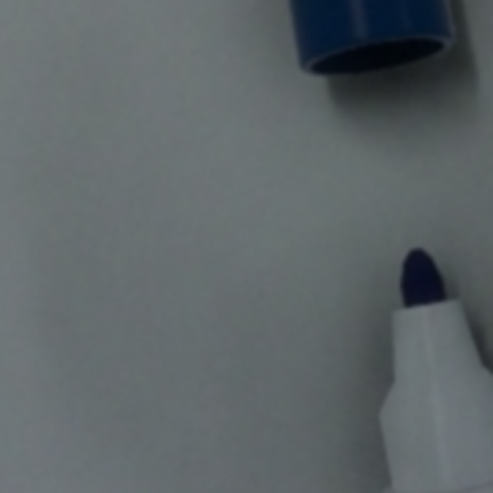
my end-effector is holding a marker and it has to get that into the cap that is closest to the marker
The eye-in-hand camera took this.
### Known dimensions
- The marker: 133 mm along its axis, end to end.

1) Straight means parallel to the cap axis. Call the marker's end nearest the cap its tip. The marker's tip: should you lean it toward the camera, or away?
toward
